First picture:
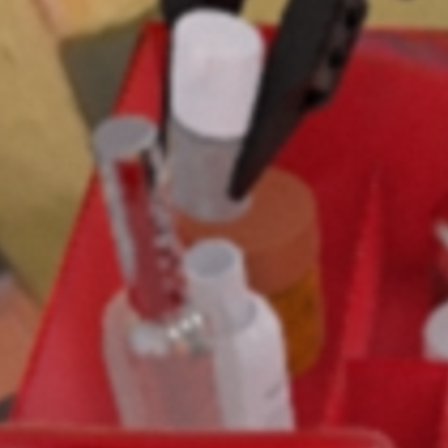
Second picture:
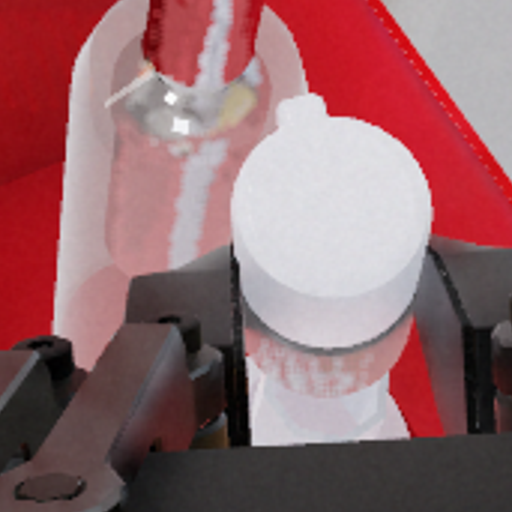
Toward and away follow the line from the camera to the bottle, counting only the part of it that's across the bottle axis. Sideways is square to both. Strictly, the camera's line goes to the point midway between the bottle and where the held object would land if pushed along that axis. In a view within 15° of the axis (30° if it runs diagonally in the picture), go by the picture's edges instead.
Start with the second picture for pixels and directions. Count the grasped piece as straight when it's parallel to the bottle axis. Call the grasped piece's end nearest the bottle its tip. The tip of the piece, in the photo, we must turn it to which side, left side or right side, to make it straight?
left
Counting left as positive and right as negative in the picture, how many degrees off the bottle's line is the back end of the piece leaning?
4°
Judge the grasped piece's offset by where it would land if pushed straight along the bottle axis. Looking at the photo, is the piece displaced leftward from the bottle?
Yes
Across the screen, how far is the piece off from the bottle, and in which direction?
4.0 mm to the left
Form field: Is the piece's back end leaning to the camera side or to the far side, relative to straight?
The back end leans 13° to the camera side.
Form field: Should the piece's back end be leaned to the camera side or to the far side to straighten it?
The back end should be leaned 13° to the far side.
